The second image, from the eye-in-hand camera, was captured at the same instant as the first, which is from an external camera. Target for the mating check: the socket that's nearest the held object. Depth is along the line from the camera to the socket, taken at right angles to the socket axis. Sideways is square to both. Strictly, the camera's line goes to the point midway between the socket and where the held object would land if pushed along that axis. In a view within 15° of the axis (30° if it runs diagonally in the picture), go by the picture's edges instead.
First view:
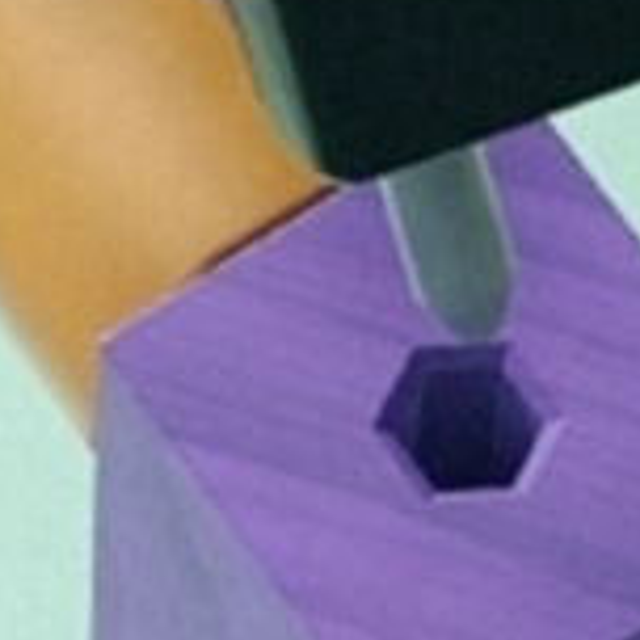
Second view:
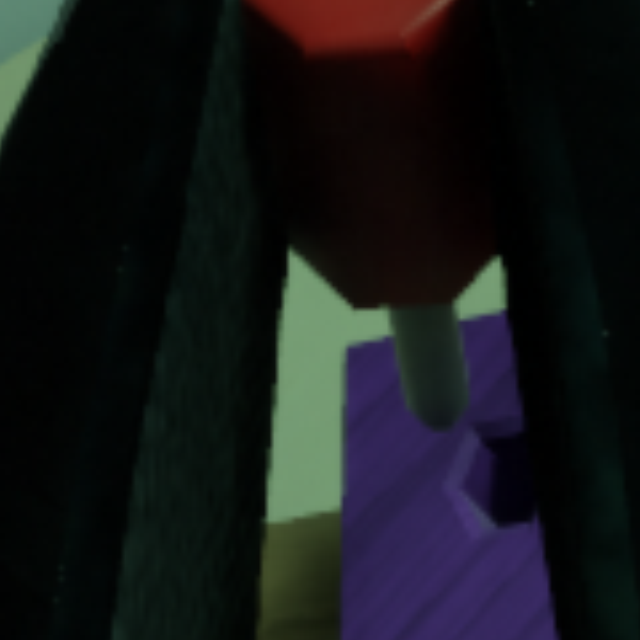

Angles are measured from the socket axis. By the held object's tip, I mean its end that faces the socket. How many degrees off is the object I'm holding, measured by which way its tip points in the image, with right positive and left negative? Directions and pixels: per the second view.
-16°

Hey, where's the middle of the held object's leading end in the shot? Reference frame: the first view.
[479, 327]

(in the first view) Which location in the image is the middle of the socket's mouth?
[468, 423]

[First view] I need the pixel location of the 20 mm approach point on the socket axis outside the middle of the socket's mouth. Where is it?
[491, 224]

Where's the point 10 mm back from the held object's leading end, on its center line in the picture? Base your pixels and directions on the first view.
[433, 174]

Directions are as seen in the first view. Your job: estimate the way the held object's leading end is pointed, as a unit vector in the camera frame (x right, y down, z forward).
[0.23, 0.60, 0.76]

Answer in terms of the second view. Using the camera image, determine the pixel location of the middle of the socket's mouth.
[499, 475]

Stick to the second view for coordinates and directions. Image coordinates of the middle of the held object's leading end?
[441, 416]

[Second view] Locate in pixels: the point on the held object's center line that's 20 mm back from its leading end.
[410, 244]

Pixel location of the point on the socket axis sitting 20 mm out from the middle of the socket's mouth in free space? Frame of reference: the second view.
[367, 343]

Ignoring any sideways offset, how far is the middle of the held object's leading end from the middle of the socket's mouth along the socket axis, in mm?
9.5 mm

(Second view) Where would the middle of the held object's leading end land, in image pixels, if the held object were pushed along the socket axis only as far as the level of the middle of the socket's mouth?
[501, 476]

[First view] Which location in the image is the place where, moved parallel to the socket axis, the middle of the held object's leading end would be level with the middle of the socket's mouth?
[468, 419]

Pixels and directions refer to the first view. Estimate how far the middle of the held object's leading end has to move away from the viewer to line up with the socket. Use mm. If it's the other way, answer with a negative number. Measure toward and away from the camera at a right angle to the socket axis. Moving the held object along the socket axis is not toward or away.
-0.2

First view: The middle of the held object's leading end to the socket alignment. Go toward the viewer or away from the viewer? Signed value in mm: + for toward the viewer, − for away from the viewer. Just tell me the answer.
0.2
